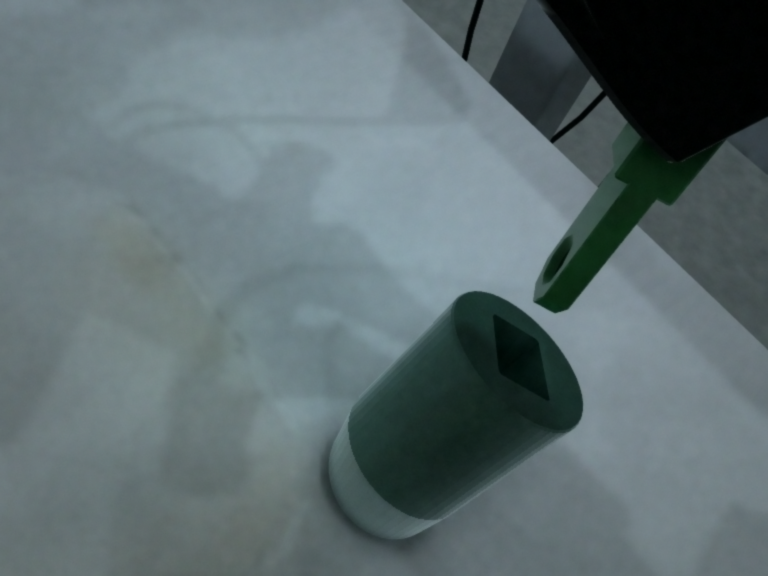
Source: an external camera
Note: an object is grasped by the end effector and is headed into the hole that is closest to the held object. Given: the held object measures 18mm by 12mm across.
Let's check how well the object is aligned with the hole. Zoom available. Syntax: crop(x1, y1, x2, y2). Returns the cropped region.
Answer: crop(358, 40, 768, 450)
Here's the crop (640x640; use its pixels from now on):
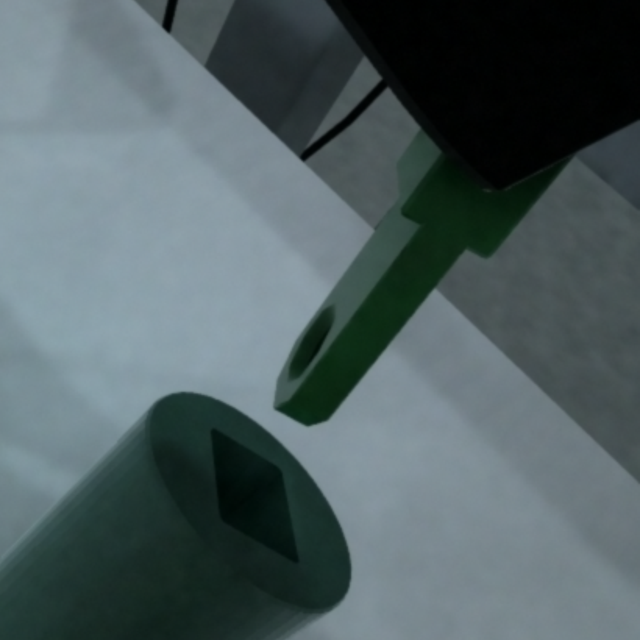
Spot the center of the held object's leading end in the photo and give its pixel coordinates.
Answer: (292, 403)
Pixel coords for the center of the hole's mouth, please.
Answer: (252, 492)
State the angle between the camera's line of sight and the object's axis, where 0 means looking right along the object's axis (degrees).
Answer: 61
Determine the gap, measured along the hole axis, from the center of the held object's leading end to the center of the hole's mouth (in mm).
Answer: 14.7
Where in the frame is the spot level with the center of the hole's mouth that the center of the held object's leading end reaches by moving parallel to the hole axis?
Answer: (226, 462)
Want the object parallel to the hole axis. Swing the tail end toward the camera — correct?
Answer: No
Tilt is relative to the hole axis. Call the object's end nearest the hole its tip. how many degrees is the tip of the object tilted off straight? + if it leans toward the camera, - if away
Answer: -7°
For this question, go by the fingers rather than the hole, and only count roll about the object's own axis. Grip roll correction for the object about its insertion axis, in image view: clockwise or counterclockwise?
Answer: counterclockwise
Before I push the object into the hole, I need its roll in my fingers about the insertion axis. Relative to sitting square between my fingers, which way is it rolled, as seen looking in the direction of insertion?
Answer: Clockwise
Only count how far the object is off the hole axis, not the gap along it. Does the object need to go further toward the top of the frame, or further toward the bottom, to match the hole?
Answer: Further toward the bottom
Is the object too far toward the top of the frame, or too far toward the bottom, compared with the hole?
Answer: Too far toward the top
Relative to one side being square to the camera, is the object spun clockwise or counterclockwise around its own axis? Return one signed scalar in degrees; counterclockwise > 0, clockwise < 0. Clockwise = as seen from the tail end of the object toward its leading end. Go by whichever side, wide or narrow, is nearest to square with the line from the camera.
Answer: 15
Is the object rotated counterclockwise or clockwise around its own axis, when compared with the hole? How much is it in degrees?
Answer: 13 degrees clockwise
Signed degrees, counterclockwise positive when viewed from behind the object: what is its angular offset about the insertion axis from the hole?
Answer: -13
